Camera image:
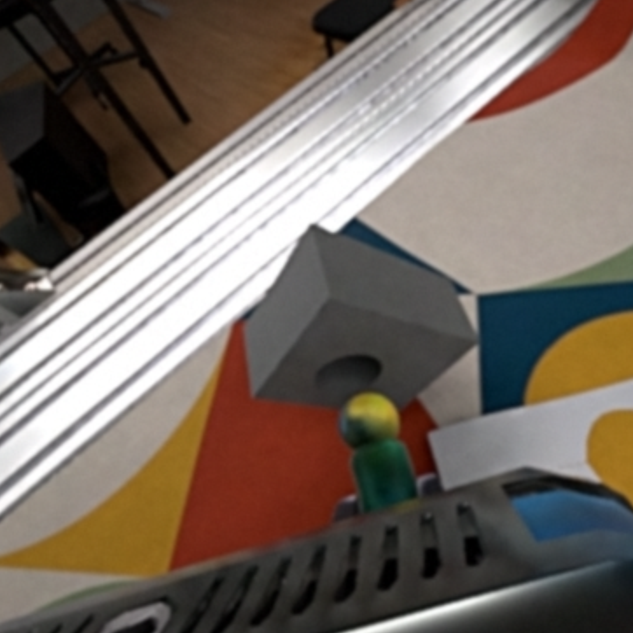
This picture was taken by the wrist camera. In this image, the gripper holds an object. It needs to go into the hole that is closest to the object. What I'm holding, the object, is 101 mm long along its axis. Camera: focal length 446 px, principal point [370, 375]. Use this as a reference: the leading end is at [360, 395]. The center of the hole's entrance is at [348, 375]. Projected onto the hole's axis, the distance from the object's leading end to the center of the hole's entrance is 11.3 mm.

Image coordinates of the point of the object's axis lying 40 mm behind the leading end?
[387, 486]

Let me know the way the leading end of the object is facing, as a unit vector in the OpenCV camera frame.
[-0.28, -0.91, 0.31]

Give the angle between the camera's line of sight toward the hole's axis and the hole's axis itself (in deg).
57.2°

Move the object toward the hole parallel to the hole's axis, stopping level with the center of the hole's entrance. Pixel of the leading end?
[354, 374]

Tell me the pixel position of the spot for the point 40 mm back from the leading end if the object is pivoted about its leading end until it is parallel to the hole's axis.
[383, 482]

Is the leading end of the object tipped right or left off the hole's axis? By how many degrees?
left, 1.3°

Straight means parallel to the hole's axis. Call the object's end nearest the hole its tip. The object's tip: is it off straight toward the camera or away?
Toward, by 13.8°.

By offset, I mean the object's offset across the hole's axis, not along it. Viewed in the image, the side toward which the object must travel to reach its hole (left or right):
Left
